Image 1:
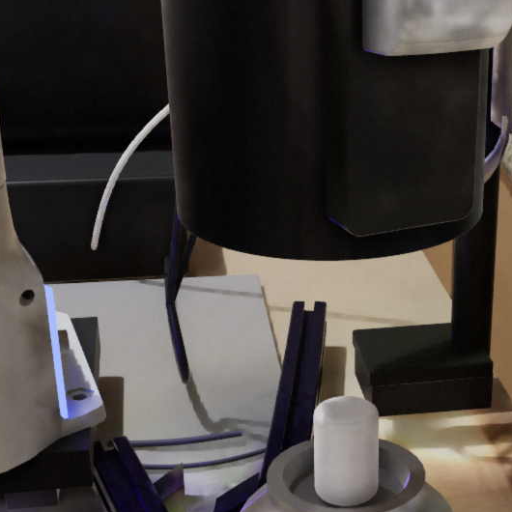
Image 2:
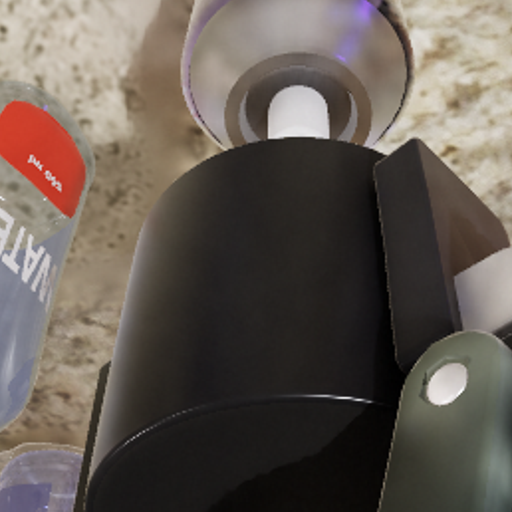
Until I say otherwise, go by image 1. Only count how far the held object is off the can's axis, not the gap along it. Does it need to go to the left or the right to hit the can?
right
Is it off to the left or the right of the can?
left
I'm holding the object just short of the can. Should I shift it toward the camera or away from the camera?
I should shift it toward the camera.
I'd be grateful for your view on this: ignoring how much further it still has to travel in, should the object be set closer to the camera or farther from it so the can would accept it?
closer
